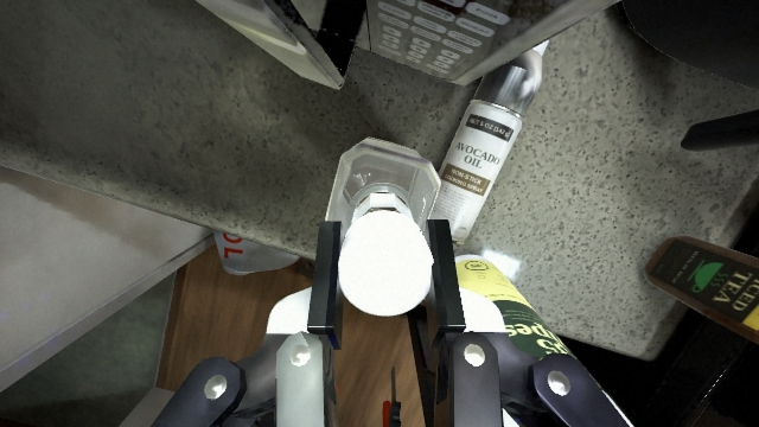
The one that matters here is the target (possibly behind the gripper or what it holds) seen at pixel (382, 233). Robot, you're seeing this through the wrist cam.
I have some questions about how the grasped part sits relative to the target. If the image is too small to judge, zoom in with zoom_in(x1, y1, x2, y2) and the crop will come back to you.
zoom_in(310, 160, 450, 300)
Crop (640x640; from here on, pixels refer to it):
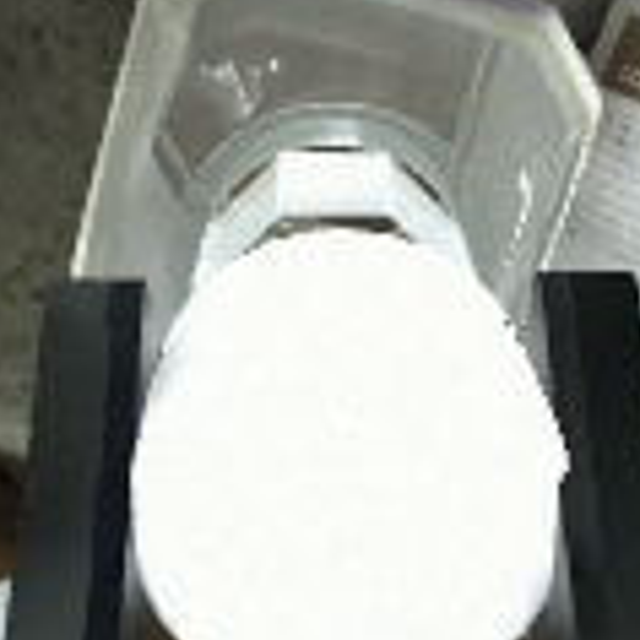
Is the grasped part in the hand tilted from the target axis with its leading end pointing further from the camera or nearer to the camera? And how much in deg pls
2.4° further
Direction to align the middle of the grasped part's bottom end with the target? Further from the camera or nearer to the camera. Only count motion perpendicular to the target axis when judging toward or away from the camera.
Nearer
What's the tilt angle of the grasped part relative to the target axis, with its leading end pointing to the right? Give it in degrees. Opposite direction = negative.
-0.7
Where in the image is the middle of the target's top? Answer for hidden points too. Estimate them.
(335, 336)
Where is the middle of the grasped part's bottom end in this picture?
(340, 417)
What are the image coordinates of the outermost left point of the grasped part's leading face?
(146, 425)
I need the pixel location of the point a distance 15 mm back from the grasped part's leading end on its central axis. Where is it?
(346, 488)
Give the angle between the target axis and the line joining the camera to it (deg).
18.8
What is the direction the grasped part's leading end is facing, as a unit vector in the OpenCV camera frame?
[-0.01, -0.22, 0.98]
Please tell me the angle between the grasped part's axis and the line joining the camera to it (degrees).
19.6
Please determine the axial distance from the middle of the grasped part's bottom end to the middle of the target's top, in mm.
8.7
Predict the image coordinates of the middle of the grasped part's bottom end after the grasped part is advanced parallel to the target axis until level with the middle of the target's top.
(339, 380)
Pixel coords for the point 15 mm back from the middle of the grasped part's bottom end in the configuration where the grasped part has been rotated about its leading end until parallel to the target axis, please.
(343, 497)
